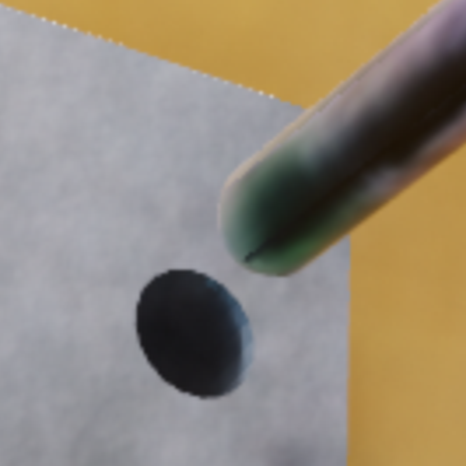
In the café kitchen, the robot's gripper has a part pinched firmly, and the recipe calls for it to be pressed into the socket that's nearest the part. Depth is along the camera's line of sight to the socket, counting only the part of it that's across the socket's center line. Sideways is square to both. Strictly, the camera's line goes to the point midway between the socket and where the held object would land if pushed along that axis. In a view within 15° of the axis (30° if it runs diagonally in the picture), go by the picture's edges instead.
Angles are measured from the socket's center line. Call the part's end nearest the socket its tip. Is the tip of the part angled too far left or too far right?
Too far left

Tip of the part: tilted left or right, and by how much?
Left by 6°

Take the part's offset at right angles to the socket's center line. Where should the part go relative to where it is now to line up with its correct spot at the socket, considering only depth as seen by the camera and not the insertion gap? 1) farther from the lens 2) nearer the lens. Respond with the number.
2
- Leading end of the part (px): (252,233)
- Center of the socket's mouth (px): (195,332)
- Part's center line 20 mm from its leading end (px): (406,111)
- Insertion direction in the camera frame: [-0.43, 0.63, 0.65]
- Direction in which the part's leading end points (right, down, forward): [-0.54, 0.58, 0.61]
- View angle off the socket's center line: 39°

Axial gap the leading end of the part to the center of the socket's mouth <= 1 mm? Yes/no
No
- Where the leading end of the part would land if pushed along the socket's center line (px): (197,290)
